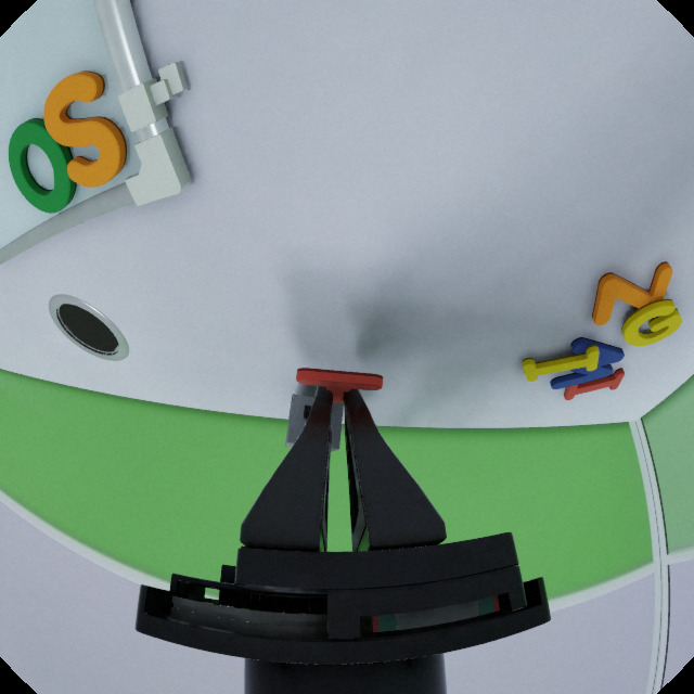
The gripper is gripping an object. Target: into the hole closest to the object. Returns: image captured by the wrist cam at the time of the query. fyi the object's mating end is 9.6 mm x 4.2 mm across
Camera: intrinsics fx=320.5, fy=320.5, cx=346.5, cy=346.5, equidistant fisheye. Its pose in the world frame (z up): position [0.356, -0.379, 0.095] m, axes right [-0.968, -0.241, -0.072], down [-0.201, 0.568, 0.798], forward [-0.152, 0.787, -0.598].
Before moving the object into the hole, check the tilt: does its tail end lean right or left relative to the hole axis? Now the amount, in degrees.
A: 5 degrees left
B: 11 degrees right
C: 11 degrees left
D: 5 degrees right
C

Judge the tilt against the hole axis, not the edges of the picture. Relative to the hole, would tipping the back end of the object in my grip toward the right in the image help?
Yes

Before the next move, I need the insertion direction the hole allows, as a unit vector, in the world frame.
[0.00, 0.97, -0.23]

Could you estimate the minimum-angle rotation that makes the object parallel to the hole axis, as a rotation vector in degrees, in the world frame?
[4, -2, -10]

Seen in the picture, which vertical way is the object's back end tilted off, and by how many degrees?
Down, 2°

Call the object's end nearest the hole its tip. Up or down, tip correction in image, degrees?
Down 2°

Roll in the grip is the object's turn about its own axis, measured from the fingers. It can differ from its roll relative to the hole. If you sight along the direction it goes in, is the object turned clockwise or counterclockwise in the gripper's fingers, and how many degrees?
Clockwise, 5 degrees

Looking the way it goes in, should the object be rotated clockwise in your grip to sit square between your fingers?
No

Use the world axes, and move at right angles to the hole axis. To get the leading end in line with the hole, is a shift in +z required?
yes

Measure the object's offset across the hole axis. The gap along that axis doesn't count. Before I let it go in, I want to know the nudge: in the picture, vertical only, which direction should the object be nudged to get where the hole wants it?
Down
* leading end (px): x=337, y=399
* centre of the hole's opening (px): x=315, y=413
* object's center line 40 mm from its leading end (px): x=338, y=379
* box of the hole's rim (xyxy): [303, 404, 328, 422]
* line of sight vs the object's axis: 10 degrees
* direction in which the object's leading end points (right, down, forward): [-0.03, 0.34, 0.94]
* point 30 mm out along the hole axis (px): x=324, y=401

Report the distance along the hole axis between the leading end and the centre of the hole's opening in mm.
Unclear when looking along the axis: roughly 13 to 31 mm. A side view would help.
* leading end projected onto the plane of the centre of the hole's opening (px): x=331, y=406
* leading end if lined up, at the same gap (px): x=321, y=406
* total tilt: 11 degrees
